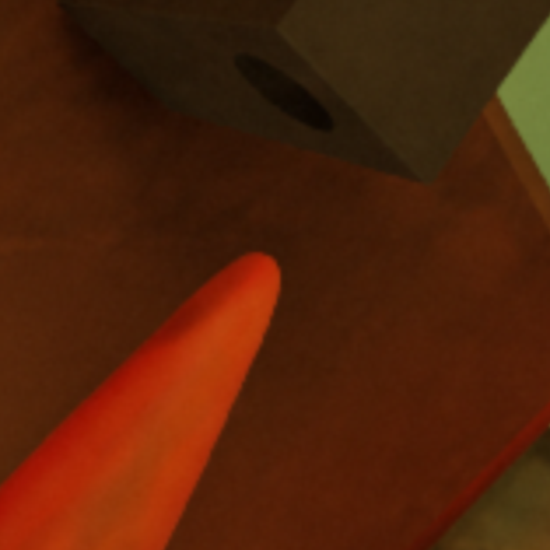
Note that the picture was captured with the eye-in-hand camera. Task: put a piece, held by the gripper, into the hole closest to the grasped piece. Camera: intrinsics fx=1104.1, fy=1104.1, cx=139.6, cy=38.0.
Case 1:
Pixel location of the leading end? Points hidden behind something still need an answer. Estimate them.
[270, 257]

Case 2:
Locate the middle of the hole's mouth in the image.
[283, 92]

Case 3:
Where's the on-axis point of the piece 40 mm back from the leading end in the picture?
[100, 493]

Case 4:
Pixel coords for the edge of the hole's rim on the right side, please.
[333, 129]

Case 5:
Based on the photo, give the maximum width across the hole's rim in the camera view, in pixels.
124 px

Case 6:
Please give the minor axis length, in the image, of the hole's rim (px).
32 px

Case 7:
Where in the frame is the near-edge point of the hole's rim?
[291, 77]

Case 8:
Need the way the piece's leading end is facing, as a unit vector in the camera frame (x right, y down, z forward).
[0.61, -0.76, 0.24]

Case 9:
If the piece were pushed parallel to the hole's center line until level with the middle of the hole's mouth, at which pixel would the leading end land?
[354, 143]

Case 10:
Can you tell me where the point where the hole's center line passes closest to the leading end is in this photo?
[199, 203]

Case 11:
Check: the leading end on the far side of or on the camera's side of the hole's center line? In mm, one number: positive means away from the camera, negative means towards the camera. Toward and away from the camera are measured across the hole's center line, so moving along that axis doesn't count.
-0.8

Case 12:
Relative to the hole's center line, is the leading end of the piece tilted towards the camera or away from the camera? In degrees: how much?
Away, 1°
